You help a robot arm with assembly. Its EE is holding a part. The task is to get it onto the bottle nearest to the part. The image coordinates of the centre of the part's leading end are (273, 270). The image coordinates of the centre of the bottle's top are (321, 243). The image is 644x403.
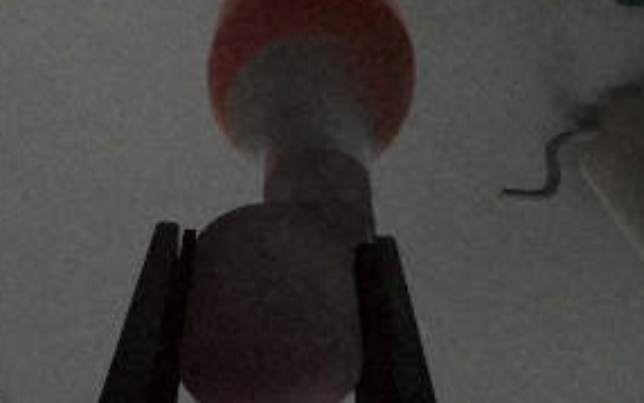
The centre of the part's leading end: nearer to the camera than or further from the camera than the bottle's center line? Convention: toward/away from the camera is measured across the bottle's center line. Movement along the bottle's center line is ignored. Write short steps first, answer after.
Leading end at (273, 270), bottle at (321, 243)
Gap along the axis ≈ 13.7 mm
Pushed straight on, it lands at (274, 222)
Its miss has a component of 22.8 px nearer to the camera
Scale that way ≈ 3.79 px/mm
Offset = 22.8 / 3.79 = 6.0 mm
Final answer: Nearer
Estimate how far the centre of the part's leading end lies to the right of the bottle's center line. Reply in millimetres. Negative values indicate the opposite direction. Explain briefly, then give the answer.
Leading end at (273, 270), bottle at (321, 243)
Gap along the axis ≈ 13.7 mm
Pushed straight on, it lands at (274, 222)
Its miss has a component of 46.8 px to the left
Scale that way ≈ 4.87 px/mm
Offset = 46.8 / 4.87 = 9.6 mm
Final answer: -9.6
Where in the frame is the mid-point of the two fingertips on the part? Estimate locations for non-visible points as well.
(274, 261)
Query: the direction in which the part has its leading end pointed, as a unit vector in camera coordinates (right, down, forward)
[-0.05, -0.48, 0.87]
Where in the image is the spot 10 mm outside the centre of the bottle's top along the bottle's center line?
(324, 278)
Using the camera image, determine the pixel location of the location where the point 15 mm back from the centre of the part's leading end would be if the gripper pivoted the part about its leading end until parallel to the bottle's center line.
(272, 333)
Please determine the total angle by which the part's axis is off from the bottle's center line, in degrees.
0
